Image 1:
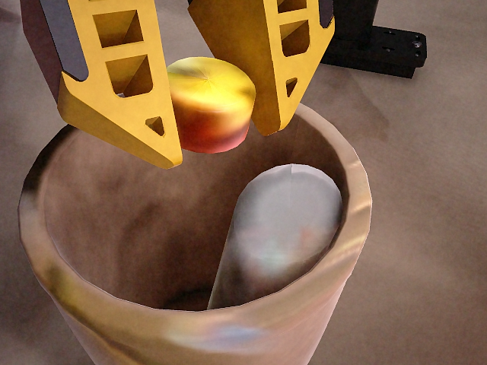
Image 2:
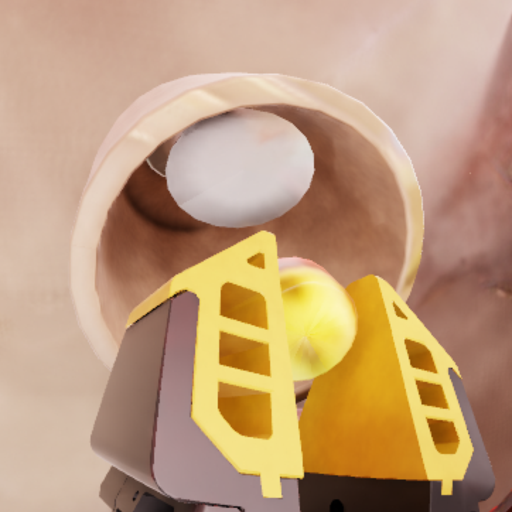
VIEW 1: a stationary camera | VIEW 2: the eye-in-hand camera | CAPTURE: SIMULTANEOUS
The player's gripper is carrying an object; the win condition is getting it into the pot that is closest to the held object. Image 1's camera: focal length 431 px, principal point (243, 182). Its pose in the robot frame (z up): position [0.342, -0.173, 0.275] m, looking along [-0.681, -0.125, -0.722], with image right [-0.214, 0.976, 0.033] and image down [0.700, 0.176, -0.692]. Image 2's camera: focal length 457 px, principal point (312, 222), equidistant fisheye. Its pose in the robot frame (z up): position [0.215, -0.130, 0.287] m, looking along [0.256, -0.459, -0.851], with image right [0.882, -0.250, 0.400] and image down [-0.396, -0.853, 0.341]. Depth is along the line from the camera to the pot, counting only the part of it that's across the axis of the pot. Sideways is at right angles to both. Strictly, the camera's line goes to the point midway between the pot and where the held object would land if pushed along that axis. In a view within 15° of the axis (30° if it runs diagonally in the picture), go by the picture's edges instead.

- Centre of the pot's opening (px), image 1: (199, 173)
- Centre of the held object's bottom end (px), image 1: (202, 122)
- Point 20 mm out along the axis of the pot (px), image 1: (197, 131)
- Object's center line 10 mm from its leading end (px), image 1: (206, 98)
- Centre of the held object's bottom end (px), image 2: (287, 308)
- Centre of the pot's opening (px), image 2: (267, 275)
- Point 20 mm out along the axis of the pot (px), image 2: (288, 305)
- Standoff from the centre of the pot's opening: 23.3 mm
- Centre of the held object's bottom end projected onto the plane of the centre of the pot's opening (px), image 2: (262, 272)
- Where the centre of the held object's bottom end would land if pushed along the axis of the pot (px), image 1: (205, 171)
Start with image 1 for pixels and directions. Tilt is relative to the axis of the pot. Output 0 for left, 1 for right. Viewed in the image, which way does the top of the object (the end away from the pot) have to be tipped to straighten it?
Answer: 0
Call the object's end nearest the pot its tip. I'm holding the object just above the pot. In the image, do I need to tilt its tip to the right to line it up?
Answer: Yes
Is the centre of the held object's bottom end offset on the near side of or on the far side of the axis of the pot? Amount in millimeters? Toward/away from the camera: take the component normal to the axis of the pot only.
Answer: 0.7 mm to the far side
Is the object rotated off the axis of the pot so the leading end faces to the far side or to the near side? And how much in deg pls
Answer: 0.3 deg to the near side
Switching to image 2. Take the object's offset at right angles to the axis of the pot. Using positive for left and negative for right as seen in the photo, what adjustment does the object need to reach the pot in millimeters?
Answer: -0.9 mm
